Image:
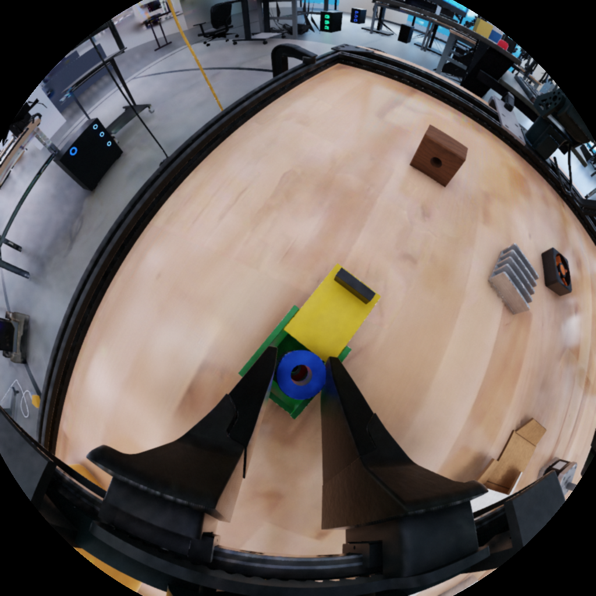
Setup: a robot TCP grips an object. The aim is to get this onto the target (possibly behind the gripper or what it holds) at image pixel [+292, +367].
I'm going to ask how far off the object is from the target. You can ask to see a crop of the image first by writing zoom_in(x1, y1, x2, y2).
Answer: zoom_in(250, 320, 350, 420)
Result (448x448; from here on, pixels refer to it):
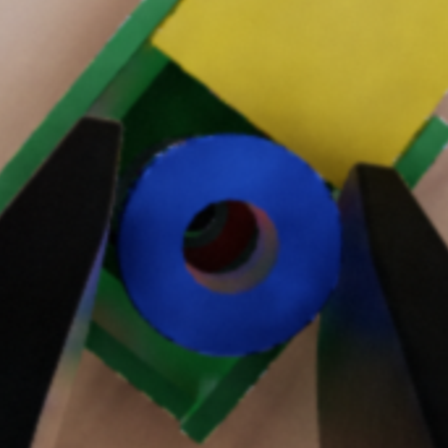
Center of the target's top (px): (190, 211)
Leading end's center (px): (216, 233)
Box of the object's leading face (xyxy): [116, 135, 314, 329]
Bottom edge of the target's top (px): (190, 289)
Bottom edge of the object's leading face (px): (216, 329)
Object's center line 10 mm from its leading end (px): (226, 242)
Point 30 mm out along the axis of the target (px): (177, 232)
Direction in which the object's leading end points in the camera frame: [-0.09, 0.23, 0.97]
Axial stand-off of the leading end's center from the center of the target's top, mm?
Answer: Can't tell exactly from nearly end-on: roughly 19 to 32 mm. A look from the side would help.
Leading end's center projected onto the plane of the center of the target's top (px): (218, 218)
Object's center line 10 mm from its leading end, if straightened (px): (215, 242)
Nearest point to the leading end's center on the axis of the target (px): (182, 224)
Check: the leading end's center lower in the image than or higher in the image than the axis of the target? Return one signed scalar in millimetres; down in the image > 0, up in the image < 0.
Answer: +0.8
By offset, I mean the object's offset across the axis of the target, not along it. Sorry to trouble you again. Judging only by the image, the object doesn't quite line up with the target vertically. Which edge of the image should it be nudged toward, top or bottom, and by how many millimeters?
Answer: Top, 0.8 mm
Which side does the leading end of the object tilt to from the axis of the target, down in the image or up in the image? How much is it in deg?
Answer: 0°
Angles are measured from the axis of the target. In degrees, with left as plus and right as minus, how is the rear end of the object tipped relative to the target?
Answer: -6°
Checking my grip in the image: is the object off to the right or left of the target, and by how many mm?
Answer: Right, 3.4 mm
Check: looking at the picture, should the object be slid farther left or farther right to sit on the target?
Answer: Farther left
